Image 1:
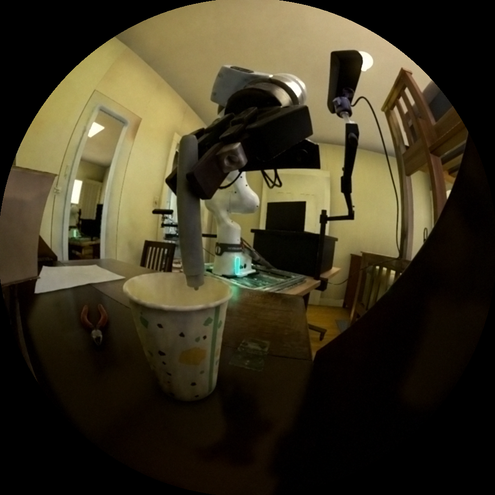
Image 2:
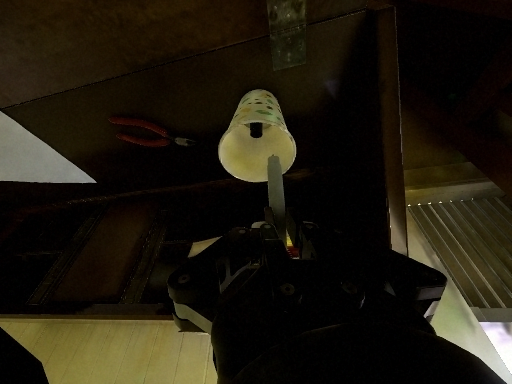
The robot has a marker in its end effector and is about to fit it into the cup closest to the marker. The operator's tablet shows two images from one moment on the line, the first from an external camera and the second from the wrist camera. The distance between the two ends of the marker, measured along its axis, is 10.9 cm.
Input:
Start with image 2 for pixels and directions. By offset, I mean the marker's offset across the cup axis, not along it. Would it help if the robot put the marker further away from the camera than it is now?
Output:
Yes

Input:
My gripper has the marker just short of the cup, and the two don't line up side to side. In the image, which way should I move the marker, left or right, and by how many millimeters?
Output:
Left, 18 mm

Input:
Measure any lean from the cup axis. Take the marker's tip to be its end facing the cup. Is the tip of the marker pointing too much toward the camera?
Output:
Yes
